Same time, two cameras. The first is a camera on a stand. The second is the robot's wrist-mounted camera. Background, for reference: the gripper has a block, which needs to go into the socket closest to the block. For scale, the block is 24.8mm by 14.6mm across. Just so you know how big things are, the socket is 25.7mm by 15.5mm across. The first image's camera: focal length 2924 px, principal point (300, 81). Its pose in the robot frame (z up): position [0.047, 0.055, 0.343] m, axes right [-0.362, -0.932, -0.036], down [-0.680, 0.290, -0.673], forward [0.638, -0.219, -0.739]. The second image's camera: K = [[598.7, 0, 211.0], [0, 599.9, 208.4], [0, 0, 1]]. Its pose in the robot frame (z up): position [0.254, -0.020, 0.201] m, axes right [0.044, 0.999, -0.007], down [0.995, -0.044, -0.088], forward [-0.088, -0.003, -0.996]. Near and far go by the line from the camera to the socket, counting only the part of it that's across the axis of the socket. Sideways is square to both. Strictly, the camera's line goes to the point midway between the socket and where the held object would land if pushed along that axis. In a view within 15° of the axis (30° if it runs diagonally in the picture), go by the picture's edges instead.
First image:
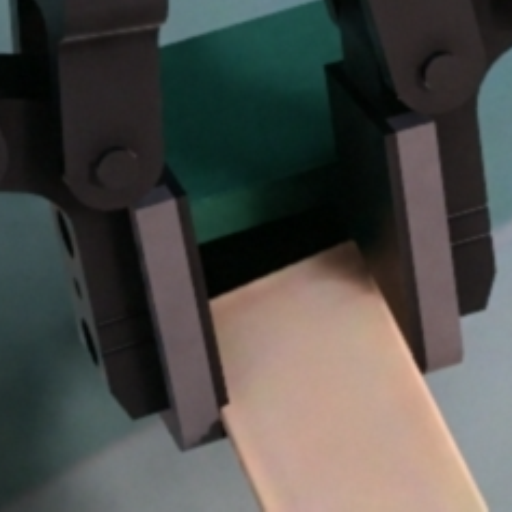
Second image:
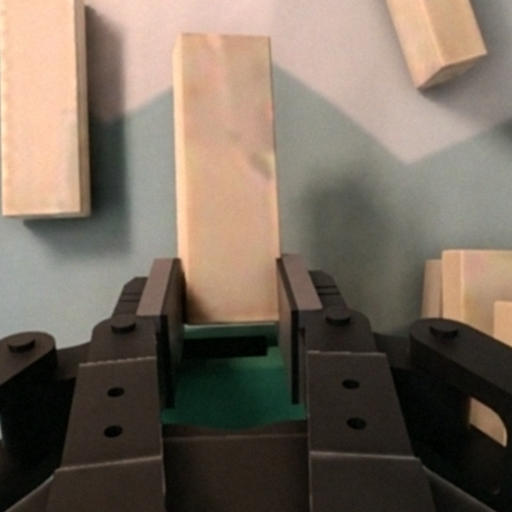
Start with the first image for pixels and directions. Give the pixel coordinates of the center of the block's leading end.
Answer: (274, 303)
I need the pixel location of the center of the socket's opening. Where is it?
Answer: (283, 264)
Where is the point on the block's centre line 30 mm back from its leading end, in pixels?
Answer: (360, 487)
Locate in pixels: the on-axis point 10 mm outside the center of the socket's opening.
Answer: (310, 309)
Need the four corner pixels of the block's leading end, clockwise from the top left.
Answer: (174, 312), (352, 235), (371, 294), (198, 370)
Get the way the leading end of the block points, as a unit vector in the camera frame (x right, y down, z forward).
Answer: [-0.36, -0.71, 0.61]
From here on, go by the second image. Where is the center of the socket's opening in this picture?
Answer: (218, 347)
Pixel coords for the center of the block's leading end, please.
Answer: (231, 322)
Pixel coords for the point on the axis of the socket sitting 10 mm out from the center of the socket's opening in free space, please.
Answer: (216, 309)
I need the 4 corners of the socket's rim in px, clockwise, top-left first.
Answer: (170, 339), (265, 335), (270, 356), (166, 360)
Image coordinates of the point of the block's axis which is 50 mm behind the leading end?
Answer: (223, 133)
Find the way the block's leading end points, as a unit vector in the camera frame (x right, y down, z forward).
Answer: [0.04, 0.99, -0.13]
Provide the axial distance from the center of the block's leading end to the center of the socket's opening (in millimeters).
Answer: 6 mm
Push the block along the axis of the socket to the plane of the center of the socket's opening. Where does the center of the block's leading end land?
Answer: (232, 346)
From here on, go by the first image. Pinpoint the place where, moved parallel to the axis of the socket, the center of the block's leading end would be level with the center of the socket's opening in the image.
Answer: (258, 275)
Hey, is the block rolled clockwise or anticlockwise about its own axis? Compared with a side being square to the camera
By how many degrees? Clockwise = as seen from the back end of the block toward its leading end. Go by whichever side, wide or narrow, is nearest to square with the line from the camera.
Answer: Clockwise, 3°
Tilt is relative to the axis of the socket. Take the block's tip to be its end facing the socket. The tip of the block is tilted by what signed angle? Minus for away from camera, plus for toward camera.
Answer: +14°
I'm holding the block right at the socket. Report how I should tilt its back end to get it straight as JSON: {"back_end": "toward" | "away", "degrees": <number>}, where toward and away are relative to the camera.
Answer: {"back_end": "toward", "degrees": 14}
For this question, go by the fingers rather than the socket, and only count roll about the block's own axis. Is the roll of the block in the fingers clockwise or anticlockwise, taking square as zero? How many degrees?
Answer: Anticlockwise, 11°
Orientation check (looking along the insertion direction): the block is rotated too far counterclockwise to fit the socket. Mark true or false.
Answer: True
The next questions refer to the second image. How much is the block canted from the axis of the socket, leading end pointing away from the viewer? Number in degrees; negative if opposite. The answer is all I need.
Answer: -14
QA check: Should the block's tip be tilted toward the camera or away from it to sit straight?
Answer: The tip should be tilted 14° away from the camera.
